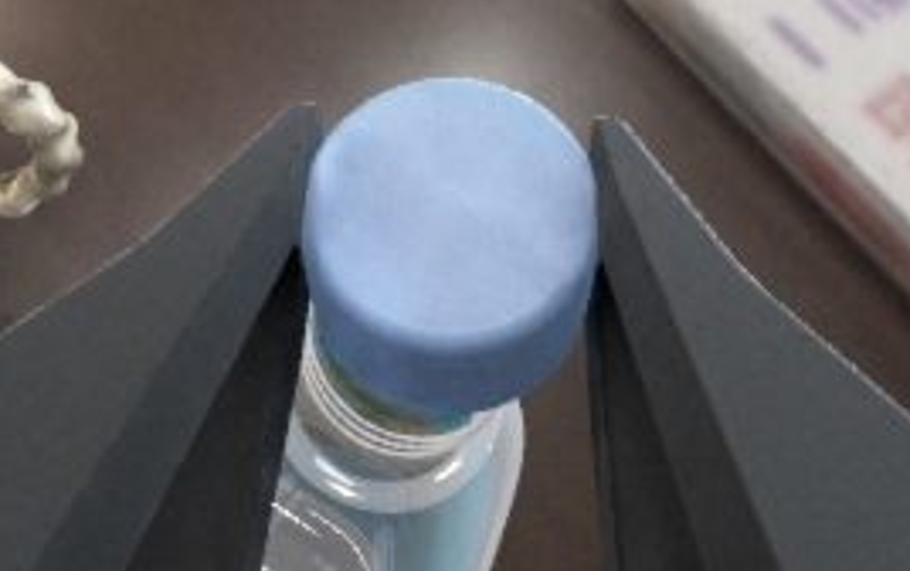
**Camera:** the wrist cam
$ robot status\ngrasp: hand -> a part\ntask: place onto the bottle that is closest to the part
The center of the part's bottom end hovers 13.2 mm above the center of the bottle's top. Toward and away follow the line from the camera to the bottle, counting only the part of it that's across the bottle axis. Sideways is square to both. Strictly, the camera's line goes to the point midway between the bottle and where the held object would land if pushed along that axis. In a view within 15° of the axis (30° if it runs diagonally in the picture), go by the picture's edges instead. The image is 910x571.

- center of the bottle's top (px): [418, 316]
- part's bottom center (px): [449, 269]
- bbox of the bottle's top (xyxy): [306, 213, 524, 438]
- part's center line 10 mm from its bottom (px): [450, 225]
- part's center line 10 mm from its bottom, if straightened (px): [476, 224]
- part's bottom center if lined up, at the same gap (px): [449, 264]
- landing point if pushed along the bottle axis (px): [419, 322]
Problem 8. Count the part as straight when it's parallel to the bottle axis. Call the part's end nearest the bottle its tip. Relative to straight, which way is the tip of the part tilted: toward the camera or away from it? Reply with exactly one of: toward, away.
away
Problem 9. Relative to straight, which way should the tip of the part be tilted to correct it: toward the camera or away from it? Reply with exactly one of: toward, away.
toward
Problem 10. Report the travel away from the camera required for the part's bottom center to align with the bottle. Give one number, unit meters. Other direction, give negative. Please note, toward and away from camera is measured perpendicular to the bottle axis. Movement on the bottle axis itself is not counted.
0.001
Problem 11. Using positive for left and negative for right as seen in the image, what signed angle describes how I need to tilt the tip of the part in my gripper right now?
12.6°
